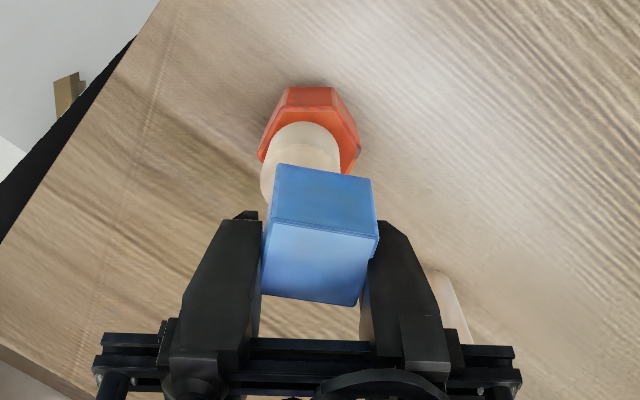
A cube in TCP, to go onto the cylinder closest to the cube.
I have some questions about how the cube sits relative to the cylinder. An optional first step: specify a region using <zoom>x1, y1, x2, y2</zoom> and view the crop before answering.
<zoom>190, 80, 420, 310</zoom>
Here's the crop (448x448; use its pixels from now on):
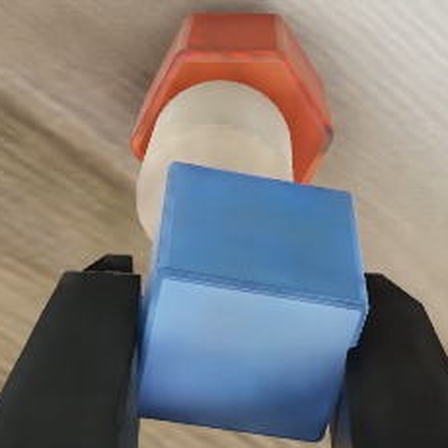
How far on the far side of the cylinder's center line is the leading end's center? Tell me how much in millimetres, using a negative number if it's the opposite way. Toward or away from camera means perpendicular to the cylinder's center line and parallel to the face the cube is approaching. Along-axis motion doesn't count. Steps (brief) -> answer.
Leading end at (245, 244), cylinder at (214, 200)
Gap along the axis ≈ 21.2 mm
Pushed straight on, it lands at (246, 198)
Its miss has a component of 4.4 px nearer to the camera
Scale that way ≈ 5.14 px/mm
Offset = 4.4 / 5.14 = 0.9 mm
=> -0.9
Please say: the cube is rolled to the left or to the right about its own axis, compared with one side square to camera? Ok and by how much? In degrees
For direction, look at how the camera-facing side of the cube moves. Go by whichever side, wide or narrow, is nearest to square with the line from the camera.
right, 11°
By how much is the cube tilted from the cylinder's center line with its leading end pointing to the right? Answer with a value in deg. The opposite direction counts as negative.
-1
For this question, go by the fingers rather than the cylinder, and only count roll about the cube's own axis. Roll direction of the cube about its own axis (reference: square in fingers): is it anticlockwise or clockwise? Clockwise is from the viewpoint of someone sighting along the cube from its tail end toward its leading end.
clockwise
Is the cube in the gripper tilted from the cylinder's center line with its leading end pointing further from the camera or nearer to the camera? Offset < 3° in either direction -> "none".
nearer
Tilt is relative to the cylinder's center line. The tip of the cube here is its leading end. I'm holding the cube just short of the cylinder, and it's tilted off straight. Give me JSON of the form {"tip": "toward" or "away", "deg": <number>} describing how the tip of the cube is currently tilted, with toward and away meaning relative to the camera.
{"tip": "toward", "deg": 12}
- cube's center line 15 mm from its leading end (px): (244, 303)
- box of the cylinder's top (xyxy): [136, 125, 293, 272]
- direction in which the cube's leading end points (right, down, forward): [0.00, -0.58, 0.81]
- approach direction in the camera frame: [0.00, -0.39, 0.92]
